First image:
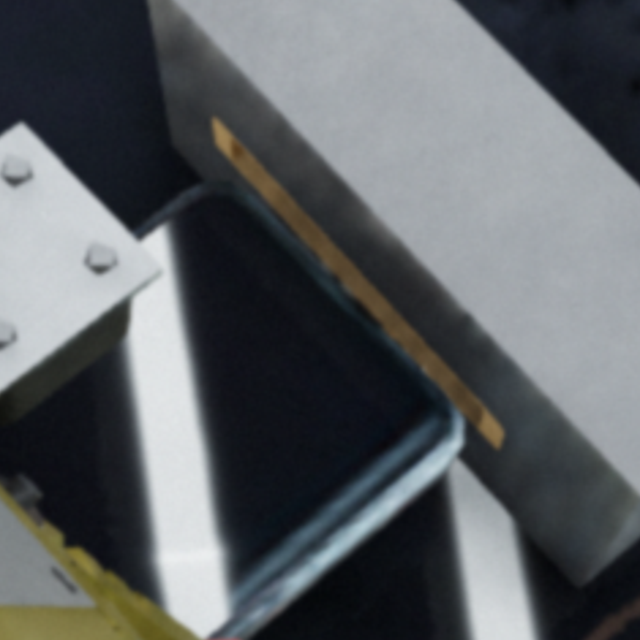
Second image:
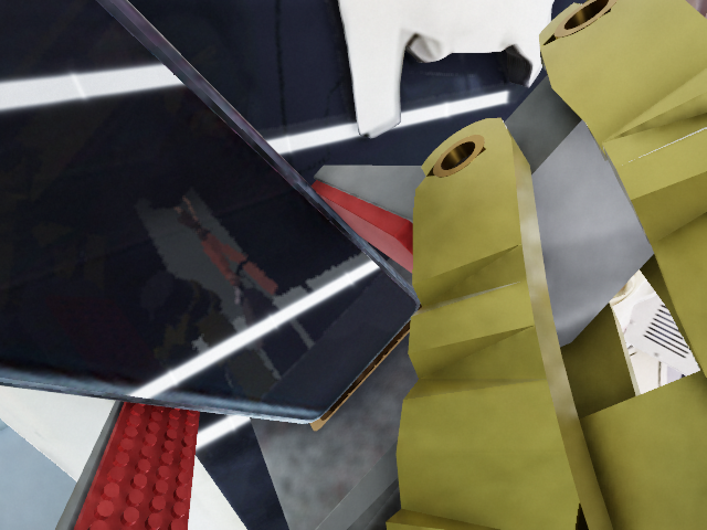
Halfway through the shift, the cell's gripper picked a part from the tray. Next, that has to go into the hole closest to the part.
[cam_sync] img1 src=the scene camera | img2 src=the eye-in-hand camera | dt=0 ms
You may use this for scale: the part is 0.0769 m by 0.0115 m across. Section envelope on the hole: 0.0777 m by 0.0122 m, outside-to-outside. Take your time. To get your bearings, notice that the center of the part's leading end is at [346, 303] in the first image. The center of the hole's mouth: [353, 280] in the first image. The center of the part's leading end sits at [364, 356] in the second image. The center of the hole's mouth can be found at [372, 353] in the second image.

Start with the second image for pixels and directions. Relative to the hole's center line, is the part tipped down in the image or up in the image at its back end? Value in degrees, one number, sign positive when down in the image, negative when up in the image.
4
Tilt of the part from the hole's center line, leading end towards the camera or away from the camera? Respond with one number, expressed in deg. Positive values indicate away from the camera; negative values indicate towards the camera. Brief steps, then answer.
If it were straight, the part would be seen about 37° from end-on
It's seen about 30° from end-on
Its back end leans 37 - 30 = 7° towards the camera, so its leading end points away from the camera
Answer: 7
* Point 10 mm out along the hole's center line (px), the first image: [315, 310]
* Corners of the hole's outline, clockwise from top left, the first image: [230, 134], [485, 409], [479, 428], [232, 161]
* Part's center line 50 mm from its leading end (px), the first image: [159, 453]
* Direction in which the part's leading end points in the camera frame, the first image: [0.73, -0.61, 0.31]
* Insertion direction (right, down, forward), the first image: [0.77, -0.62, 0.16]
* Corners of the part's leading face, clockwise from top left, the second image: [405, 295], [421, 308], [321, 420], [310, 401]
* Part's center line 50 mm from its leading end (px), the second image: [300, 326]
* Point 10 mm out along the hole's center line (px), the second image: [362, 345]
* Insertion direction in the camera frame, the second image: [0.53, 0.52, 0.67]
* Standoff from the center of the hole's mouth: 4.6 mm
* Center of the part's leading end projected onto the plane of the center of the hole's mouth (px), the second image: [369, 359]
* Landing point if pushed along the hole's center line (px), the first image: [364, 289]
